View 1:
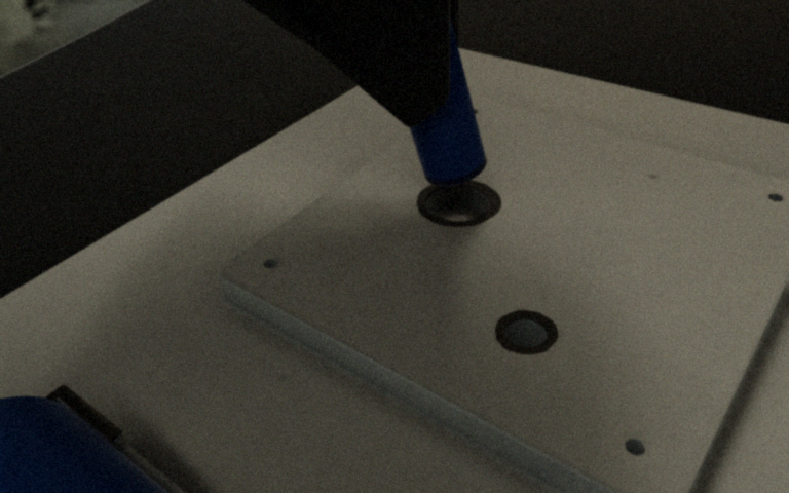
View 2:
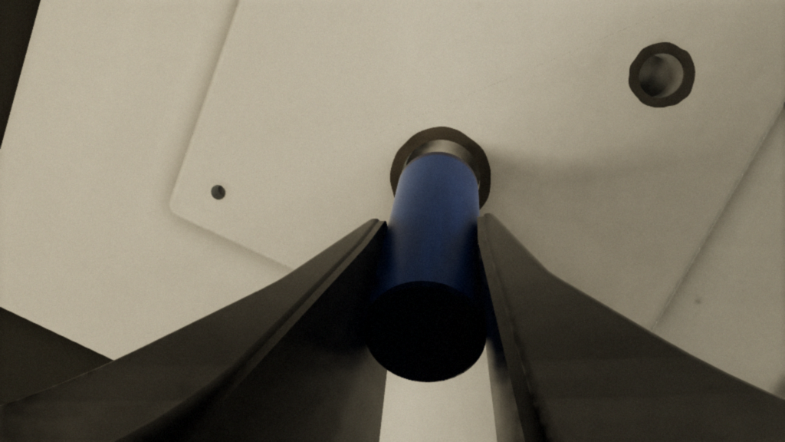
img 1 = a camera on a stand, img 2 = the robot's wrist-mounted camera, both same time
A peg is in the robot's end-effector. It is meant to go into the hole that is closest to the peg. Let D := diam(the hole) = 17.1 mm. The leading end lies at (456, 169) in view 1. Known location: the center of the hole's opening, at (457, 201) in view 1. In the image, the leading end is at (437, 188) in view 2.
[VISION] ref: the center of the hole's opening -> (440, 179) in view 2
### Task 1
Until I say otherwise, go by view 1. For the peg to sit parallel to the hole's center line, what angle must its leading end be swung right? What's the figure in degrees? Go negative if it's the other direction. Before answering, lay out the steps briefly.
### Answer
Leading end at (456, 169)
10 mm back along its center line: (446, 135)
If it were straight, that would be at (455, 134)
The difference has a component of 9.6 px left
At about 4.1 px/mm, that's 9.6 / 4.1 = 2.3 mm
Its tail end leans asin(2.3 / 10) = 13° that way, so its leading end points right
Answer: -13
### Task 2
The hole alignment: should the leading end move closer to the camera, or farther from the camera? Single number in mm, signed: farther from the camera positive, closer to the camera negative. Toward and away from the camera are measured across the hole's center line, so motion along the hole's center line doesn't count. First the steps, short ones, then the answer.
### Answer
Leading end at (456, 169), hole at (457, 201)
Gap along the axis ≈ 9.9 mm
Pushed straight in, it lands at (456, 201)
Its miss has a component of 0.1 px farther from the camera
Scale that way ≈ 2.18 px/mm
Offset = 0.1 / 2.18 = 0.0 mm
Answer: 0.0
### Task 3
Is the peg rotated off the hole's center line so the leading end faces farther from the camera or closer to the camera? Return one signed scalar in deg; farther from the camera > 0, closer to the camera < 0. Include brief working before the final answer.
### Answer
Leading end at (456, 169)
10 mm back along its center line: (446, 135)
If it were straight, that would be at (455, 134)
The difference has a component of 0.4 px farther from the camera
At about 2.03 px/mm, that's 0.4 / 2.03 = 0.2 mm
Its tail end leans asin(0.2 / 10) = 1° that way, so its leading end points closer to the camera
Answer: -1
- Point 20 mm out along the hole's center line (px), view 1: (457, 134)
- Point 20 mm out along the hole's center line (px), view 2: (434, 194)
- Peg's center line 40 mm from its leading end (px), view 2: (426, 294)
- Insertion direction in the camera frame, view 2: [0.13, -0.20, 0.97]
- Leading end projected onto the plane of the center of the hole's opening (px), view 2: (440, 181)
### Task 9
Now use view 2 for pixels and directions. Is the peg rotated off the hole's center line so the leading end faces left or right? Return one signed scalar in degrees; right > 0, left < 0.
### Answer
-1
